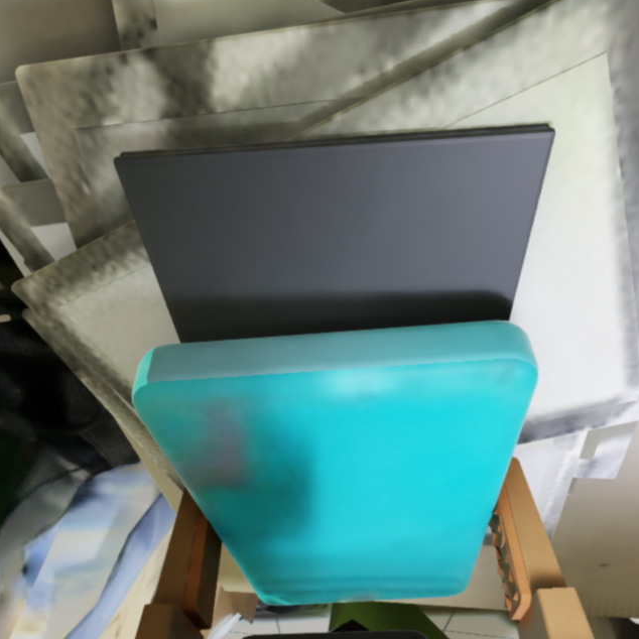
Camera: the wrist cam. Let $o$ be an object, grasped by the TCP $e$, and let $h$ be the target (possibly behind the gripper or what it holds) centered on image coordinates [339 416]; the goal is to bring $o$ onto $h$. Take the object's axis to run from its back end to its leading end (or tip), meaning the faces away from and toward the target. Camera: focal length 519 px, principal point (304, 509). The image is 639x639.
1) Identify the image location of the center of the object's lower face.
(348, 489)
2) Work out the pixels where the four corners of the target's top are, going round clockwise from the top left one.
(107, 157), (561, 127), (454, 546), (249, 533)
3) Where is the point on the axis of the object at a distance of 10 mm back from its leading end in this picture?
(350, 523)
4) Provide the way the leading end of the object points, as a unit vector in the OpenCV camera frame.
[0.01, -0.87, 0.50]
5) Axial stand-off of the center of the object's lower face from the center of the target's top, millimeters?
8.3 mm
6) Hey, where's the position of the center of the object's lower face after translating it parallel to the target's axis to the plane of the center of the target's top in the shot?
(351, 464)
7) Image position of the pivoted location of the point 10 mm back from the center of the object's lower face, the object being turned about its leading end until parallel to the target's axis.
(345, 521)
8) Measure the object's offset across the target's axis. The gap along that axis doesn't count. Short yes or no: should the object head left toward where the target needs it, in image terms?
Yes
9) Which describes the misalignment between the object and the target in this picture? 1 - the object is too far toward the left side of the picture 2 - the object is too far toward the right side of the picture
2
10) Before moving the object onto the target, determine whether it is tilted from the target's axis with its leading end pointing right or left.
Left
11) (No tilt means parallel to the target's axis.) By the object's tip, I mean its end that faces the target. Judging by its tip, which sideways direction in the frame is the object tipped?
Left
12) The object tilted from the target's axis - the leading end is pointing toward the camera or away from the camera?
Toward
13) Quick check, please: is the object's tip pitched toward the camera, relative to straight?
Yes
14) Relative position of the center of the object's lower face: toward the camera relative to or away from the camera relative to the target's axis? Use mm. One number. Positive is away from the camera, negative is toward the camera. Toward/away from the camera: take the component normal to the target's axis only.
17.4
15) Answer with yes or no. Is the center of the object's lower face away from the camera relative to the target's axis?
Yes
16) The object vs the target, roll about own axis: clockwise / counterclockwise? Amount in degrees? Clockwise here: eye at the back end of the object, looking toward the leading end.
Counterclockwise, 2 degrees
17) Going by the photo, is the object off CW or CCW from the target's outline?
It's off 2° CCW.
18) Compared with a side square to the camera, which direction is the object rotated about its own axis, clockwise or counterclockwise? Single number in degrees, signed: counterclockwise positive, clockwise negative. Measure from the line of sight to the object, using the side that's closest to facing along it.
4
